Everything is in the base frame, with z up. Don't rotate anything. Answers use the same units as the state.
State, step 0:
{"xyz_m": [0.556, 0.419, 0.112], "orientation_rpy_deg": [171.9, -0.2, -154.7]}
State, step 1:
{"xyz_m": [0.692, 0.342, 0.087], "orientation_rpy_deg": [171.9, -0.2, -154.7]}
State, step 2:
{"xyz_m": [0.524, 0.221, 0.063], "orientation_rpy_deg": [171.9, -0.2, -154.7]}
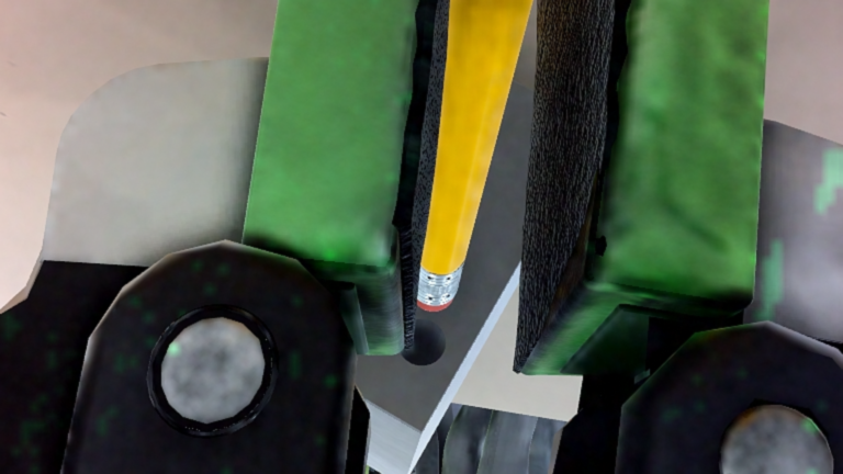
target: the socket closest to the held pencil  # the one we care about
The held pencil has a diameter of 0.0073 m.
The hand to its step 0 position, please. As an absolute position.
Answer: [0.556, 0.419, 0.112]
